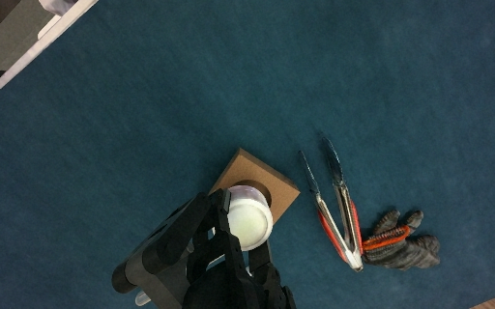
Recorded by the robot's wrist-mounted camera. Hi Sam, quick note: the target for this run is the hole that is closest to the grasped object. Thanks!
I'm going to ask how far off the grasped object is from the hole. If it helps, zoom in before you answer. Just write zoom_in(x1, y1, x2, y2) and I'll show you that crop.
zoom_in(180, 130, 300, 250)
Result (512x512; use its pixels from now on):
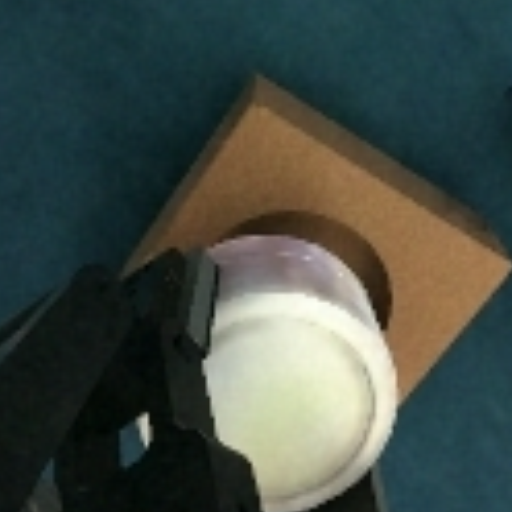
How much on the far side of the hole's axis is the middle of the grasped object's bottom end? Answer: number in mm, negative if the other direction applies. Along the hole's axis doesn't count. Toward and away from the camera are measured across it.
-3
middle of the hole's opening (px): (290, 304)
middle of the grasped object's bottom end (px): (262, 335)
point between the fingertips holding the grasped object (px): (258, 376)
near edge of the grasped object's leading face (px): (259, 233)
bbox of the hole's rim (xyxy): [187, 210, 391, 391]
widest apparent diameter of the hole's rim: 204 px
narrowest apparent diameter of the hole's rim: 179 px
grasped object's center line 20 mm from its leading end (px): (267, 381)
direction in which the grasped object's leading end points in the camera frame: [-0.09, -0.23, 0.97]
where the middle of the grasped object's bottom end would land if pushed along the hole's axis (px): (263, 295)
